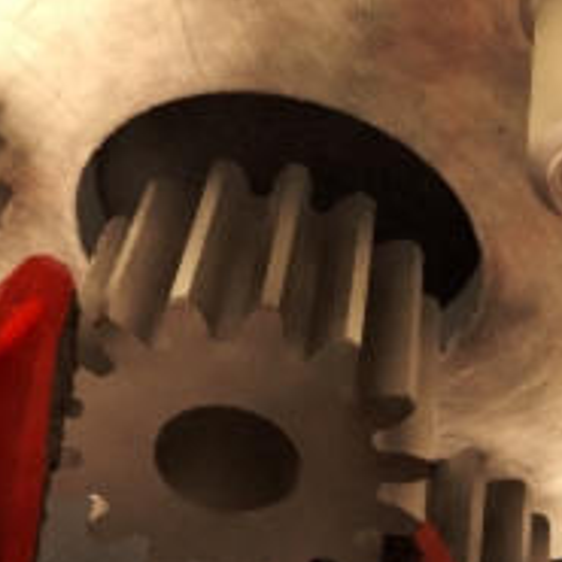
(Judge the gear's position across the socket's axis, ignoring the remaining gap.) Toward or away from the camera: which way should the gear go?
Toward the camera
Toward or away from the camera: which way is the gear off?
Away from the camera
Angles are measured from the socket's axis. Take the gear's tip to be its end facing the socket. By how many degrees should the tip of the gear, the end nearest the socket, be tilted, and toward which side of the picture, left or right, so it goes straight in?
2° to the right
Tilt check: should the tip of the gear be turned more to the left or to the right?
right
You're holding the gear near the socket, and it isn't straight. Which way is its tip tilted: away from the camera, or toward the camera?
away
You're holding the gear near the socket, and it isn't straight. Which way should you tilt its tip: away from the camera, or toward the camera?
toward
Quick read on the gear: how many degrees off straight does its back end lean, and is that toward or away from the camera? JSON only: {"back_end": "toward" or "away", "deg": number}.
{"back_end": "toward", "deg": 10}
